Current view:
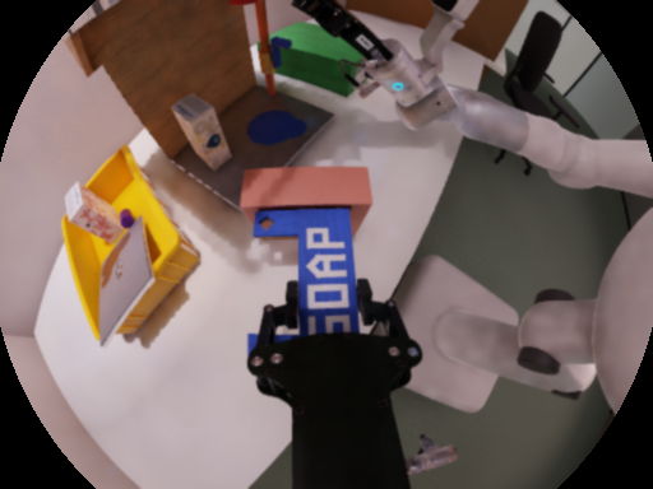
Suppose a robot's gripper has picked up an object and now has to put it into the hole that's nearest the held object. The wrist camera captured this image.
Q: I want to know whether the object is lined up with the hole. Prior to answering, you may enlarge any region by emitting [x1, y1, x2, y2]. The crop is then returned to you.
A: [190, 160, 400, 370]
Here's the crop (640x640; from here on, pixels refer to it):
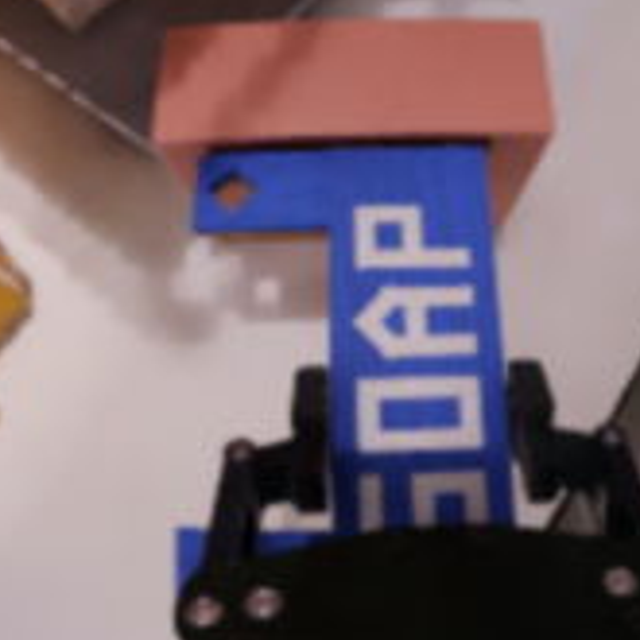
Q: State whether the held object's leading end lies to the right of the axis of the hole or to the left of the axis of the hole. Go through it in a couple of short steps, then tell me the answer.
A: Leading end at (340, 155), hole at (349, 146)
Gap along the axis ≈ 3.0 mm
Pushed straight in, it lands at (340, 145)
Its miss has a component of 9.3 px to the left
Scale that way ≈ 3.42 px/mm
Offset = 9.3 / 3.42 = 2.7 mm
Answer: Left
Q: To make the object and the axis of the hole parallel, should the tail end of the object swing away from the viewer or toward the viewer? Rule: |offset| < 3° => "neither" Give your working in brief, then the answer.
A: If it were straight, the object would be seen about 65° from end-on
It's seen about 59° from end-on
Its tail end leans 65 - 59 = 6° toward the viewer, so its leading end points away from the viewer
Answer: Away
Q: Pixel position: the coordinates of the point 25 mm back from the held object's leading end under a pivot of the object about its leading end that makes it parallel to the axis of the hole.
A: (341, 237)
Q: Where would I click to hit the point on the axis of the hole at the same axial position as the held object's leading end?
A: (349, 156)
